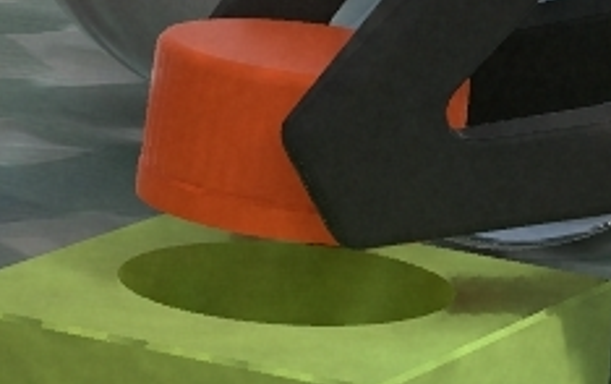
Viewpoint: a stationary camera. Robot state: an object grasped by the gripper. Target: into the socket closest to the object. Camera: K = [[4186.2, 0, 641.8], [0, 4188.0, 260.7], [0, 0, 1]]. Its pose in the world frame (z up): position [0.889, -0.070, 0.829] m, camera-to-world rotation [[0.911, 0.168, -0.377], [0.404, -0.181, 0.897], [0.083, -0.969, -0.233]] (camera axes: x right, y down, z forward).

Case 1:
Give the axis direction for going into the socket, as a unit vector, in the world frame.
[0.00, 0.00, -1.00]

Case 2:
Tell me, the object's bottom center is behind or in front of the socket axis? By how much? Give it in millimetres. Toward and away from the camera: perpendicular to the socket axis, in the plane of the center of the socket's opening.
0 mm

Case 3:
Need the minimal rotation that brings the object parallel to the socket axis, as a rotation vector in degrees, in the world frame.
[2, -2, 0]

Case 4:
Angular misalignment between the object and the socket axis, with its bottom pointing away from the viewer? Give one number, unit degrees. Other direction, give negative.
-1

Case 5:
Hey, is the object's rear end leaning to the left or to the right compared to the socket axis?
Right

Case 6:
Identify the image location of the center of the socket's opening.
(287, 282)

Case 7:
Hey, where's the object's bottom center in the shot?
(296, 205)

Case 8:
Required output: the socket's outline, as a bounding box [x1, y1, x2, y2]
[117, 241, 455, 326]

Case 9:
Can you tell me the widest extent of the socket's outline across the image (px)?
338 px

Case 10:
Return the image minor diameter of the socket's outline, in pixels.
82 px

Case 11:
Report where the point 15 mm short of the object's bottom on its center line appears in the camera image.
(313, 62)

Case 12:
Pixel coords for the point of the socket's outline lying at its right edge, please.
(455, 293)

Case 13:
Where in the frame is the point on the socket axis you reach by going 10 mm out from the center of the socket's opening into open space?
(293, 187)

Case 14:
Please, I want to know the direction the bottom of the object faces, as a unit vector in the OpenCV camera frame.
[-0.13, 0.97, 0.22]

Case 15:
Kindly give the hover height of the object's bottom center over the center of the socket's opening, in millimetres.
8 mm

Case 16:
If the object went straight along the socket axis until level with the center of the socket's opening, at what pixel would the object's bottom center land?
(291, 282)
